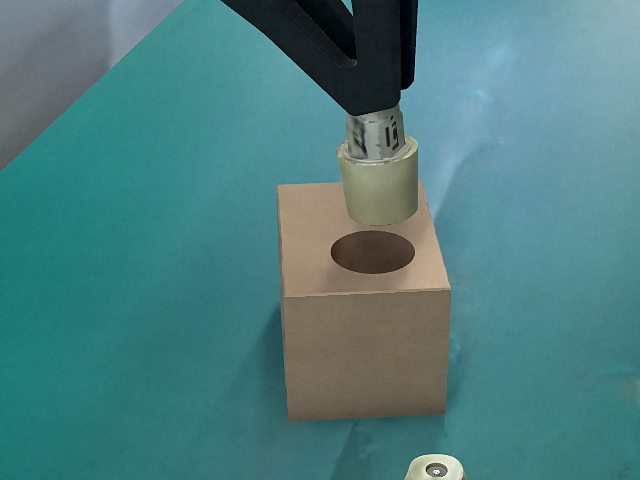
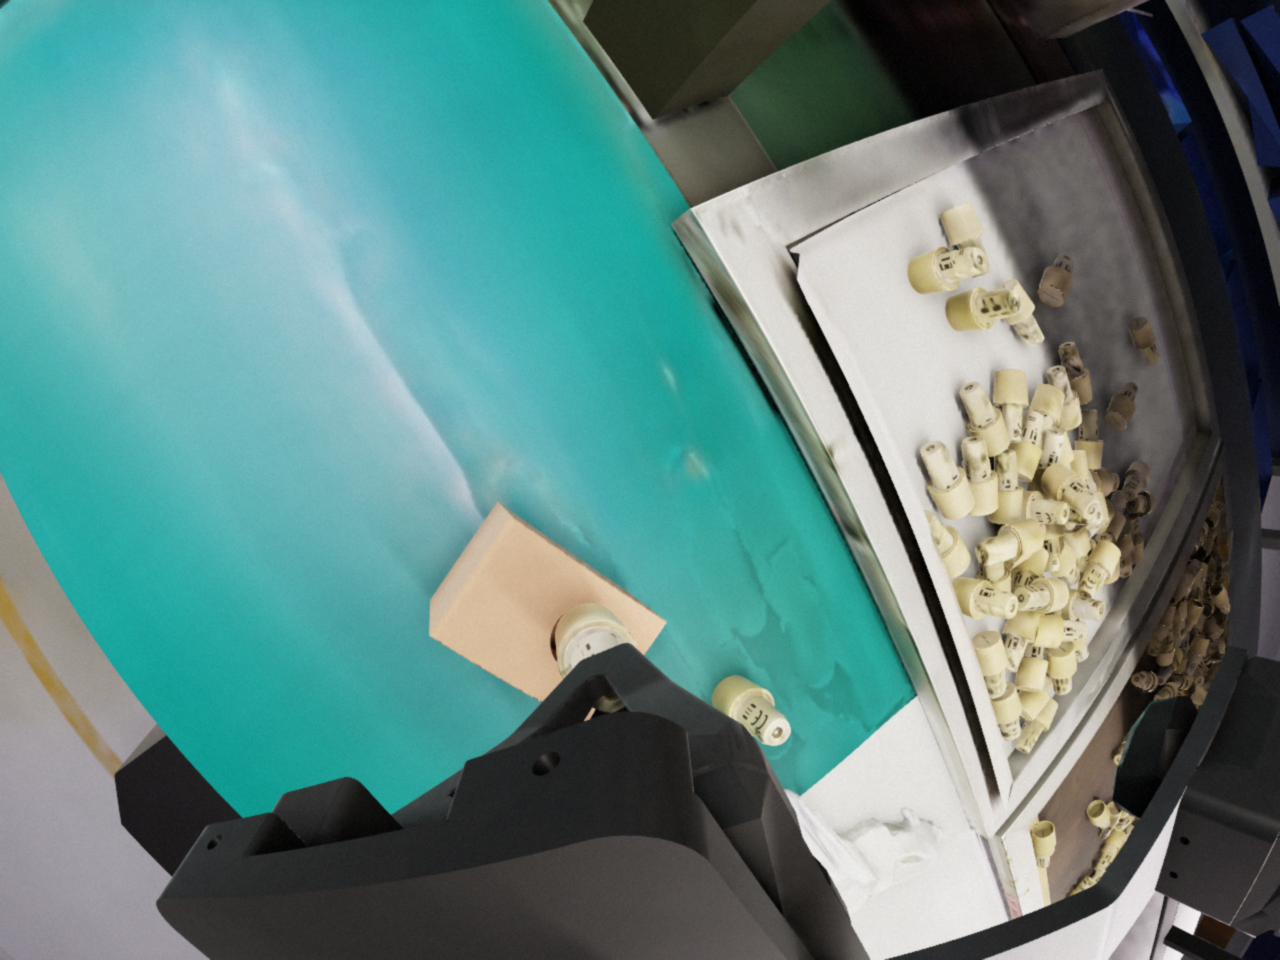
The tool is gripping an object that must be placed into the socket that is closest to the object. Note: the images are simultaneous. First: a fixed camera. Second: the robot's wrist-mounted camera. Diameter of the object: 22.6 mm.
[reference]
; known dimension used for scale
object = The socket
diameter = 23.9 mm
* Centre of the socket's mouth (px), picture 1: (372, 251)
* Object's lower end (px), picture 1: (382, 210)
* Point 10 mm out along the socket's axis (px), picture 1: (373, 221)
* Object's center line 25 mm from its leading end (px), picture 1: (375, 128)
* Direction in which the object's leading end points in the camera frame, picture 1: [0.10, 0.88, 0.47]
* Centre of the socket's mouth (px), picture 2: (586, 639)
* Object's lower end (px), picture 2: (587, 633)
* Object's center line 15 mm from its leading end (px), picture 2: (595, 652)
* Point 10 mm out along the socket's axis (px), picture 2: (594, 650)
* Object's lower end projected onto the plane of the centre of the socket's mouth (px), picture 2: (579, 623)
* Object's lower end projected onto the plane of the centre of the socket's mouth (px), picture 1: (382, 241)
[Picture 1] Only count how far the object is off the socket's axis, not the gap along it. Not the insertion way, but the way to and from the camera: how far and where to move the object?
5.4 mm closer to the camera
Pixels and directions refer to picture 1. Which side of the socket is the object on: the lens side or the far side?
the far side
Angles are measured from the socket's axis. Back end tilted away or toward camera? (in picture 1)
away
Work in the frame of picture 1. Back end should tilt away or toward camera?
toward
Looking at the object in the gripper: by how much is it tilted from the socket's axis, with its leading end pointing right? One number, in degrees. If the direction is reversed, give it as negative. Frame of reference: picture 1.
5
